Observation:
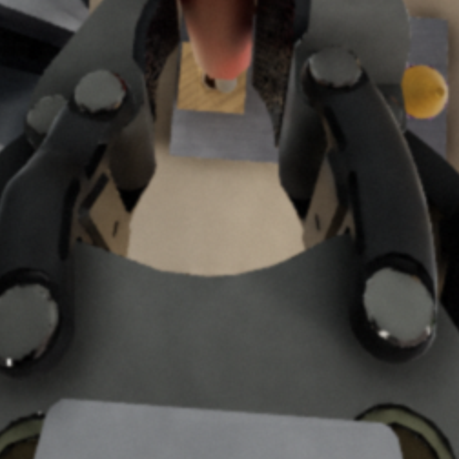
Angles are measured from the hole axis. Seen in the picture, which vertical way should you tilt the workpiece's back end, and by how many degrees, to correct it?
Down, 14°
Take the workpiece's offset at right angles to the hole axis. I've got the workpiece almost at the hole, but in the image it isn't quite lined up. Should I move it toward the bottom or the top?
top
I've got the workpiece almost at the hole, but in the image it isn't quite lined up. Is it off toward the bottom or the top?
bottom
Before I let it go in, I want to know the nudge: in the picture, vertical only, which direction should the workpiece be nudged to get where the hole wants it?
Up
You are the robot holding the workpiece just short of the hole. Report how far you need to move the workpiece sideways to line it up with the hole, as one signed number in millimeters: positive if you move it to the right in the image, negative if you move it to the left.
-5.9 mm
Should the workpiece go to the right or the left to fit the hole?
It should go to the left.
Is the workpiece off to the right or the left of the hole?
It's off to the right.
